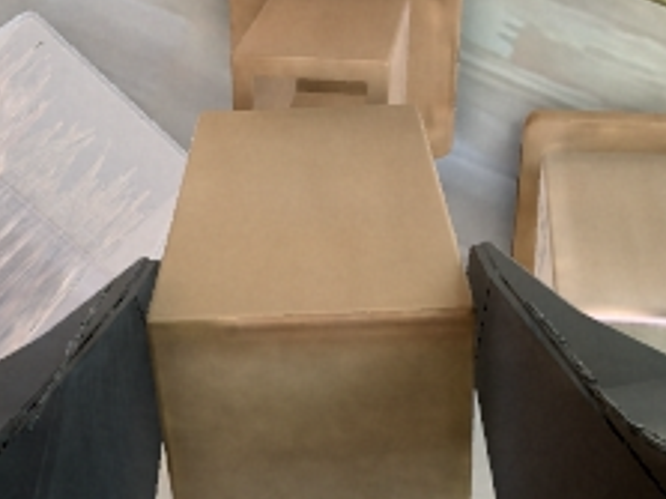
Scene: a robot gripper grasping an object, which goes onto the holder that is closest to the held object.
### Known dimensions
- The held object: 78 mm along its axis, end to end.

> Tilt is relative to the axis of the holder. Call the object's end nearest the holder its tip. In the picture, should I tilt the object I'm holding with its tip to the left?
No
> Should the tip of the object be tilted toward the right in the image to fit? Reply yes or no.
yes
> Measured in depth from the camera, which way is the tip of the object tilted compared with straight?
Away from the camera
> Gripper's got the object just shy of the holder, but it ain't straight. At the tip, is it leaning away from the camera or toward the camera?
Away
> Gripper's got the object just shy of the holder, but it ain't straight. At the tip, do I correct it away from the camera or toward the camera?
Toward
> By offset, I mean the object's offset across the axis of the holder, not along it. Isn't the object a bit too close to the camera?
No
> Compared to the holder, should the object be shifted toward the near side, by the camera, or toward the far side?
Toward the near side, 12.1 mm.
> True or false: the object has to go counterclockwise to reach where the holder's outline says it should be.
False.
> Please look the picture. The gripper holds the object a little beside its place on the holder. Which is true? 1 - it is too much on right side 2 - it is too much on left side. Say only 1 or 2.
1
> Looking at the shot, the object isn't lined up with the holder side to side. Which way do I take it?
Left
